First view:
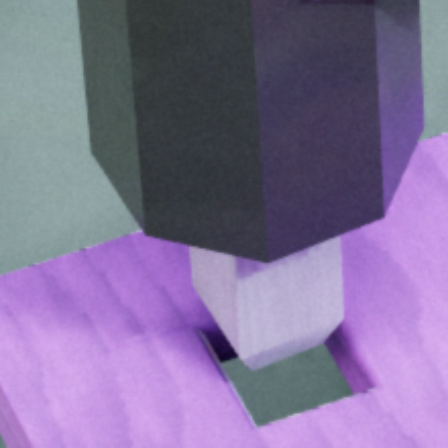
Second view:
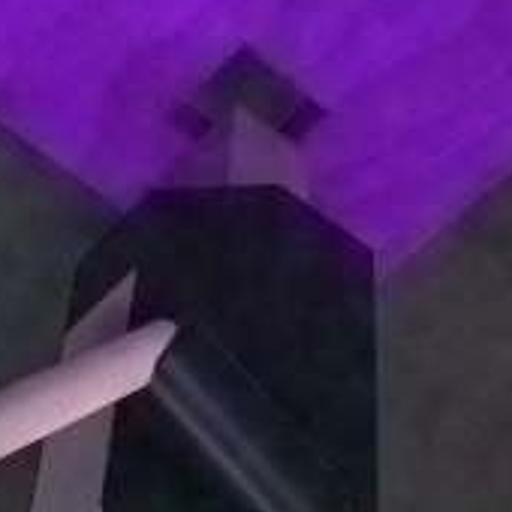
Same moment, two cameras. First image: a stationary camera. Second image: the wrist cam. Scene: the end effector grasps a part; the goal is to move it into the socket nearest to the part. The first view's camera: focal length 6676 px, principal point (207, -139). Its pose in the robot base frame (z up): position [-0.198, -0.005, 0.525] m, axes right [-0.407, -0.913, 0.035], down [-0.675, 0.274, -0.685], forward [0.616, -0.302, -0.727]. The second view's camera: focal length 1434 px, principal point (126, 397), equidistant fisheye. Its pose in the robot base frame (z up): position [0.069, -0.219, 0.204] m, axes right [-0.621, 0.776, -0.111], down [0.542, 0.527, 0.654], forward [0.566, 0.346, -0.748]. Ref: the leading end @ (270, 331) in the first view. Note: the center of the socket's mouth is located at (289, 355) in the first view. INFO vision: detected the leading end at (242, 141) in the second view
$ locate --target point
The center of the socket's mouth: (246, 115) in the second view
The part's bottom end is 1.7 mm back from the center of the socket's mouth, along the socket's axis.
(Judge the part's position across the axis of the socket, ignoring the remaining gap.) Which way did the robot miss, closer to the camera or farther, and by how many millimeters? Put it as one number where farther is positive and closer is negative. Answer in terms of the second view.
+2 mm

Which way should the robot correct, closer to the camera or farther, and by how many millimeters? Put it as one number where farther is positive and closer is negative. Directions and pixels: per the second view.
-2 mm

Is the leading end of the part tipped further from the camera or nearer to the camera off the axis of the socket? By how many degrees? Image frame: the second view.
Nearer, 5°

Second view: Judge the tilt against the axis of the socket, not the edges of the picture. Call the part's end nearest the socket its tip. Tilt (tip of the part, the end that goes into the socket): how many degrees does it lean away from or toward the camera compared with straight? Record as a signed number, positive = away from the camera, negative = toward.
-5°

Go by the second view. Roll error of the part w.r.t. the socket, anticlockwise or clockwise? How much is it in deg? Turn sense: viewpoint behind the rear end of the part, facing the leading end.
Anticlockwise, 2°

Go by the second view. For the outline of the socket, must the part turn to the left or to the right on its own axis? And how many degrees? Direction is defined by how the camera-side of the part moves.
Right, 2°

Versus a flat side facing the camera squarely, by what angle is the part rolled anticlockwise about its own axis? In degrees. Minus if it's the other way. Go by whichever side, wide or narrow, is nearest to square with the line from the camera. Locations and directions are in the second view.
-36
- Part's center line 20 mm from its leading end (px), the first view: (259, 174)
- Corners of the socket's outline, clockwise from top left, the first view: (200, 326), (322, 287), (379, 383), (256, 424)
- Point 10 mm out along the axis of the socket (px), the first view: (294, 281)
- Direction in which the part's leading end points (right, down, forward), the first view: [0.05, 0.71, 0.70]
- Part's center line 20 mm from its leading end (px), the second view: (232, 269)
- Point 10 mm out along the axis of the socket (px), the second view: (242, 166)
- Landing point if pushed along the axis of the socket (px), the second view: (243, 132)
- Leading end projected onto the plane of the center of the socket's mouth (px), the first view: (269, 343)

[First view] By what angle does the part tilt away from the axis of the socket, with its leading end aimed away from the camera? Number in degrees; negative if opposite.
-2

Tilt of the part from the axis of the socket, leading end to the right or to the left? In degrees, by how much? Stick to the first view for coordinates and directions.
Right, 5°

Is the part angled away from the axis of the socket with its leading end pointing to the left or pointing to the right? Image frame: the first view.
Right
